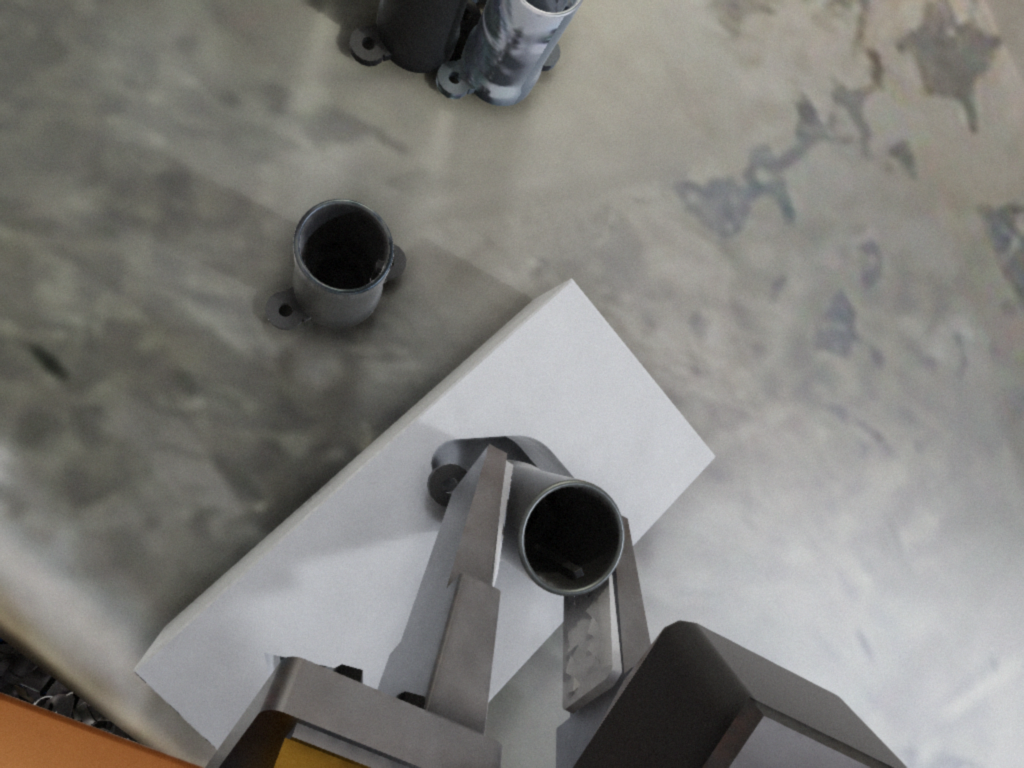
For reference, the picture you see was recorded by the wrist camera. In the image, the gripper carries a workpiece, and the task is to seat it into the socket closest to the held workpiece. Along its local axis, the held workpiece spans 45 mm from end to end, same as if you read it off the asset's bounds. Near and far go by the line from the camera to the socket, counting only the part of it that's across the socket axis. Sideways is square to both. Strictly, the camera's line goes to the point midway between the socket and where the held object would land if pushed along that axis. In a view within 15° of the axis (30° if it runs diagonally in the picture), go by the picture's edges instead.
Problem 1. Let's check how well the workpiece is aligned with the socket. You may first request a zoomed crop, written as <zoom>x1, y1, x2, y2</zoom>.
<zoom>360, 340, 680, 660</zoom>
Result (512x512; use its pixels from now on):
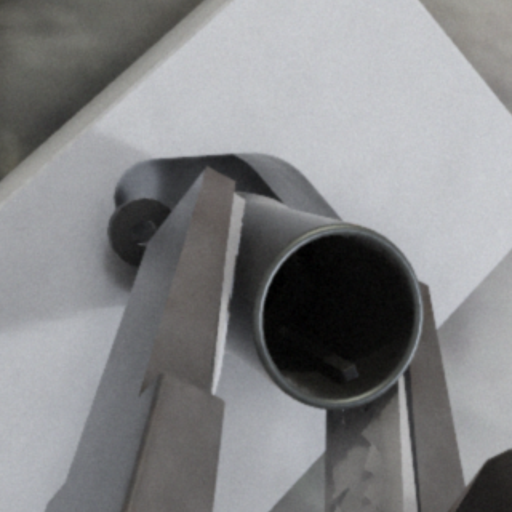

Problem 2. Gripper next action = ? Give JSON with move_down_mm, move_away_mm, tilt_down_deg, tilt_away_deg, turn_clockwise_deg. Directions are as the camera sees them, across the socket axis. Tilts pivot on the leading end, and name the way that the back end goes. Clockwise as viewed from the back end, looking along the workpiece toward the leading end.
{"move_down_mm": -5.7, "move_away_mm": 0.6, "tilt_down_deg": 0, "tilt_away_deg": 0, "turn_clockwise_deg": 0}

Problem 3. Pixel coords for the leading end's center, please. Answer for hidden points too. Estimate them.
(232, 268)

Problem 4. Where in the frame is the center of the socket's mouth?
(248, 234)

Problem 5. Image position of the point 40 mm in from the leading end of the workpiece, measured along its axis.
(326, 309)

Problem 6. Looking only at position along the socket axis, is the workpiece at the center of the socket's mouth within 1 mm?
Yes

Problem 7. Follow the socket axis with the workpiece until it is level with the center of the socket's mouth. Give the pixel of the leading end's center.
(231, 267)
